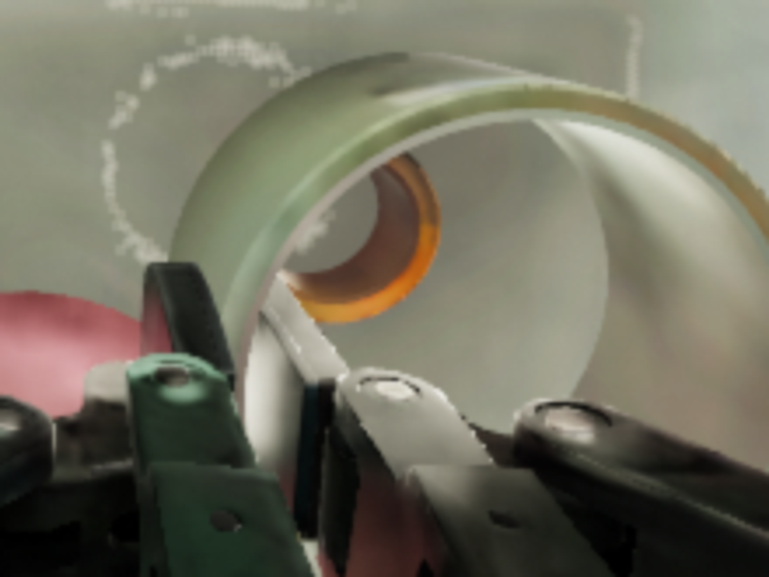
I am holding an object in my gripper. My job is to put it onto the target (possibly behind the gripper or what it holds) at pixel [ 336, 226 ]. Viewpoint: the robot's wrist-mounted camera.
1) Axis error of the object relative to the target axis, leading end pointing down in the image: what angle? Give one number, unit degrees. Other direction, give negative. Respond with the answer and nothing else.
-3
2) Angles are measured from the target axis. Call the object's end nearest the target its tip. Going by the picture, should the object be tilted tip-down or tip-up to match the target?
tip-down
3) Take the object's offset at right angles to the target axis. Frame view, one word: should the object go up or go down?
up
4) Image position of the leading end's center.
(398, 291)
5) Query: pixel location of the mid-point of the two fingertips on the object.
(209, 328)
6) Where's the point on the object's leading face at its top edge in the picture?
(412, 51)
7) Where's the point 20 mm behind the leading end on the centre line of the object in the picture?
(442, 330)
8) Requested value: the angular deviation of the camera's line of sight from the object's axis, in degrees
26
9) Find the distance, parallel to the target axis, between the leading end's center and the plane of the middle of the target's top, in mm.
48.6 mm
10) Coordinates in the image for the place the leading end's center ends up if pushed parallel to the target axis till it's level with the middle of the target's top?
(320, 235)
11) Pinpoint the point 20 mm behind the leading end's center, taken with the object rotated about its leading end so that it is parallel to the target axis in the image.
(443, 324)
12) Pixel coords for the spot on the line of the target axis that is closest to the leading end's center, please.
(418, 279)
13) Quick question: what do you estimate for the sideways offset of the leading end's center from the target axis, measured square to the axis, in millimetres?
4.2
